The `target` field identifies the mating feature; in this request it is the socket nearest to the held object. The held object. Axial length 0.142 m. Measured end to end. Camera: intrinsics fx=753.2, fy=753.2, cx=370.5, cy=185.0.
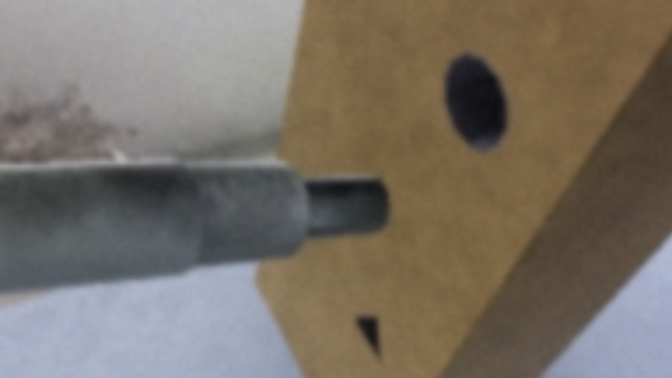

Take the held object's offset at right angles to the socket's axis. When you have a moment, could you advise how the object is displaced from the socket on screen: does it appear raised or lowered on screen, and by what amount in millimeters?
Lowered, 6.9 mm

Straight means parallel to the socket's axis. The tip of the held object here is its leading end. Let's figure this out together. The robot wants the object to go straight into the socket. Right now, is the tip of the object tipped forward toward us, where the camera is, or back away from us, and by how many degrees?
Back away from us, 11 degrees.

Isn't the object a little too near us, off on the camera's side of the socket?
No

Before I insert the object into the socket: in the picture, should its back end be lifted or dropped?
Dropped

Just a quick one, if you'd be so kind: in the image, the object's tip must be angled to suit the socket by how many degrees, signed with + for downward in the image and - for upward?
-13°
